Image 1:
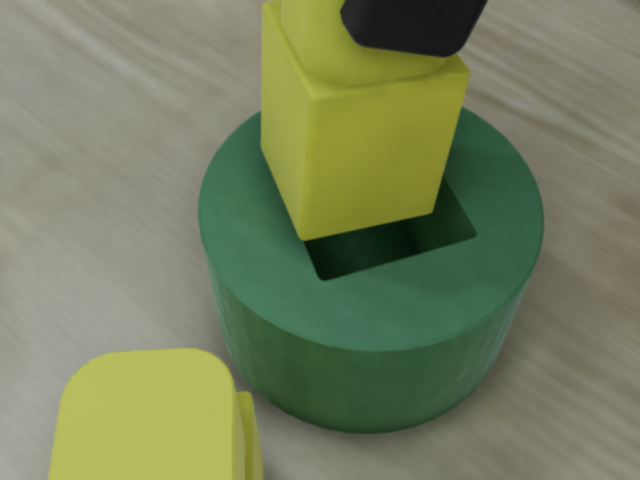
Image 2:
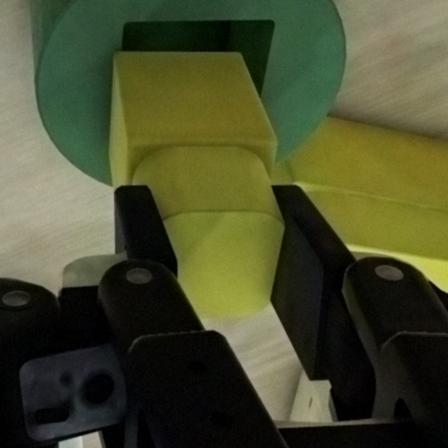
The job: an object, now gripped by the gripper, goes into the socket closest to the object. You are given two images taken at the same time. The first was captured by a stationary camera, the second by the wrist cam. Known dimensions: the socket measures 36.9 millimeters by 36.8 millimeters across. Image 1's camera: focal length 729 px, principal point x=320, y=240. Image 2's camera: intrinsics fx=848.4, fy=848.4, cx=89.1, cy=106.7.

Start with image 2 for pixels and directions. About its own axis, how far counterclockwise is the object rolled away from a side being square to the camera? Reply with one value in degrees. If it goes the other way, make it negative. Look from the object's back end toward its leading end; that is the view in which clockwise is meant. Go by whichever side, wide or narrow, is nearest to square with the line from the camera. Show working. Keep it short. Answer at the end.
Across its leading end, its midline runs from x=111, y=105 to x=234, y=105
Square to the camera, that would run from x=112, y=120 to x=233, y=90
So it's rolled about 17° clockwise
So: -17

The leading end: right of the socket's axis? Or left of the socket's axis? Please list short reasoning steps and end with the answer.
Leading end at x=172, y=105, socket at x=191, y=83
Gap along the axis ≈ 2.8 mm
Pushed straight in, it lands at x=171, y=99
Its miss has a component of 24.3 px left
Scale that way ≈ 3.99 px/mm
Offset = 24.3 / 3.99 = 6.1 mm
So: left

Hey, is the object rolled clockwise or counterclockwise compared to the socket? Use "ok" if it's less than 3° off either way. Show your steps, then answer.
Across its leading end, its midline runs from x=111, y=105 to x=234, y=105
Matched to the socket, that would run from x=111, y=105 to x=234, y=105
So it's rolled about 0°
So: ok

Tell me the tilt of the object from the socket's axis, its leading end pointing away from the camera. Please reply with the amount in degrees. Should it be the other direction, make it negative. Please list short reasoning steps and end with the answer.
If it were straight, the object would be seen about 39° from end-on
It's seen about 33° from end-on
Its back end leans 39 - 33 = 6° towards the camera, so its leading end points away from the camera
So: +6

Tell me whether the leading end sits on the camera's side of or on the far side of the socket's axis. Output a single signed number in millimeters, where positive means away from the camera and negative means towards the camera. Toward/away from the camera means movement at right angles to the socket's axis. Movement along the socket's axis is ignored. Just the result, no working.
+2.8

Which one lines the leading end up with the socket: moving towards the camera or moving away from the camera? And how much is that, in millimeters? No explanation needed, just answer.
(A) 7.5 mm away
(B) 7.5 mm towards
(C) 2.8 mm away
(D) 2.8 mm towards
D
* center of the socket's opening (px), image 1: x=370, y=196
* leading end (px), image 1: x=344, y=178
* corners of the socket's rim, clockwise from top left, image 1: x=269, y=159, x=412, y=124, x=479, y=236, x=320, y=282
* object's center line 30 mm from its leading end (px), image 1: x=358, y=69
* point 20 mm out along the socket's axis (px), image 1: x=375, y=134
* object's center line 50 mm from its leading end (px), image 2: x=206, y=237
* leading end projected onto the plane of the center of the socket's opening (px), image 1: x=343, y=186
